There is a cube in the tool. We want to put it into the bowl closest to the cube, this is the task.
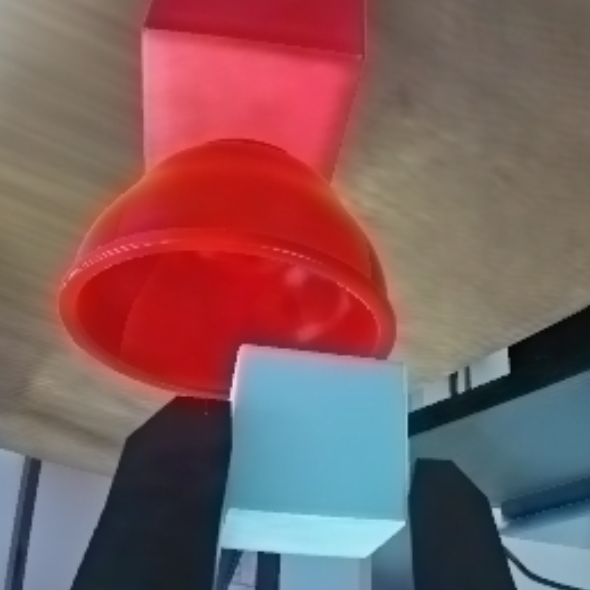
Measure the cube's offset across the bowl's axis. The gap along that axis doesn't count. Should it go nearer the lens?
Yes
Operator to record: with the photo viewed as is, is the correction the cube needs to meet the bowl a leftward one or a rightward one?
Leftward
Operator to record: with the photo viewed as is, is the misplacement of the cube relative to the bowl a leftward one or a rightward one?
Rightward
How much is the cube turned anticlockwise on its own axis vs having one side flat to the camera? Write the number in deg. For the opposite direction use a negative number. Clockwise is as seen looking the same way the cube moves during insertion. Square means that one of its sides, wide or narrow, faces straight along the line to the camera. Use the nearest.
-9
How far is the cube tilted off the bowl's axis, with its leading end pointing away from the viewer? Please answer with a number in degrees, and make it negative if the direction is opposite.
1
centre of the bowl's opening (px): (225, 337)
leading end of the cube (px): (310, 385)
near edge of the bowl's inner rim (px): (221, 252)
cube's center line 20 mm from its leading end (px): (305, 516)
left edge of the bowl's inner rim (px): (76, 324)
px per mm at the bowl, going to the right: 7.2
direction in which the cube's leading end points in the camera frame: [0.01, -0.83, 0.56]
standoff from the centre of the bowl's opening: 2.2 mm
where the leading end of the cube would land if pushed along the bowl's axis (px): (311, 372)
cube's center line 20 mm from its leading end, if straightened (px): (305, 516)
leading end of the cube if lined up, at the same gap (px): (223, 351)
